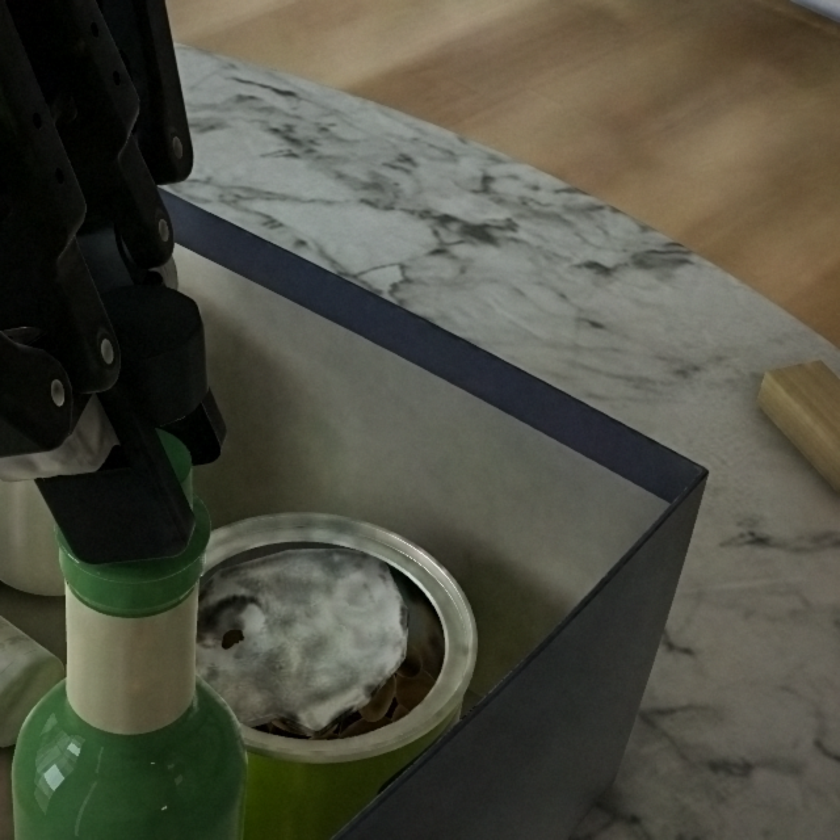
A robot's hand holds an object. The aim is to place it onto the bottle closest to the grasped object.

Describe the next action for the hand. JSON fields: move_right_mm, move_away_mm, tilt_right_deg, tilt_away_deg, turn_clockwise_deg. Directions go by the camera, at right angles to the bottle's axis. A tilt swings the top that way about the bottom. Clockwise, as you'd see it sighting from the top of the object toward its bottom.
{"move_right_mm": -1.2, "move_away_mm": -1.3, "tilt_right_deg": 6, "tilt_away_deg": -1, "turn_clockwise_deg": 0}

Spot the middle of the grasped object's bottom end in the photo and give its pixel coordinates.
[142, 390]

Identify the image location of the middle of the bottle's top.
[134, 460]

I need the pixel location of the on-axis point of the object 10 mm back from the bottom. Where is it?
[136, 343]

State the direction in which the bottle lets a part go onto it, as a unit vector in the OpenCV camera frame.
[-0.11, 0.77, 0.63]

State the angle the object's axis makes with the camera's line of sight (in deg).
52.9 degrees

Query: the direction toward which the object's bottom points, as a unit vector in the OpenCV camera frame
[-0.01, 0.78, 0.62]

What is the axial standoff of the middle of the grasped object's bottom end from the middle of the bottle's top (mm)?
14.6 mm

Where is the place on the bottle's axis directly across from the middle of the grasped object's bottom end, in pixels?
[135, 395]

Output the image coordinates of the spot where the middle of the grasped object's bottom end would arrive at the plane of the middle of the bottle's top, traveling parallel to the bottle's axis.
[141, 455]

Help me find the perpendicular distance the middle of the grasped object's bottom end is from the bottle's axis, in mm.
1.8 mm
